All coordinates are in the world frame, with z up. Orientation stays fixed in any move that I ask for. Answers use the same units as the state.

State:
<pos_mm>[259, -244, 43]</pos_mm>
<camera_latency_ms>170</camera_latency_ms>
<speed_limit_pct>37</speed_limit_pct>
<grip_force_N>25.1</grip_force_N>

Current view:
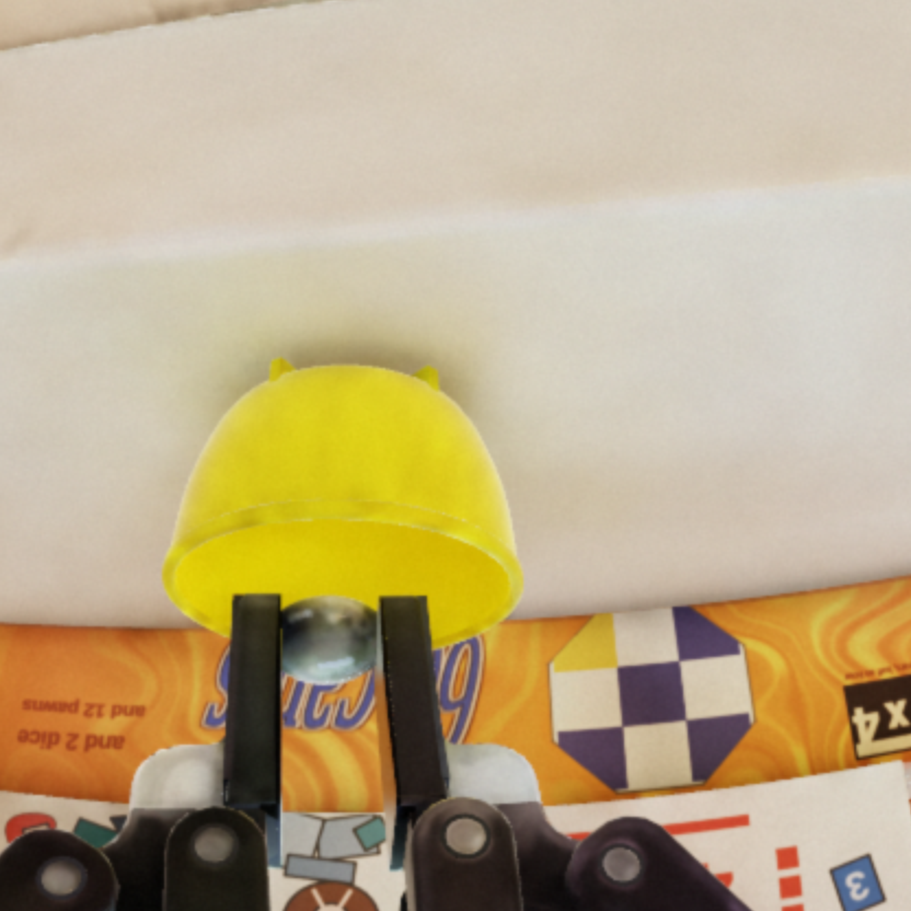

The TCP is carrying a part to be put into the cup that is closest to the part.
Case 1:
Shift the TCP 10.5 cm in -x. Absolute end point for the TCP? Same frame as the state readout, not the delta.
[154, -244, 43]
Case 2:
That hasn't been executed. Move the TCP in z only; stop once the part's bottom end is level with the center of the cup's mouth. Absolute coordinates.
[259, -244, 38]
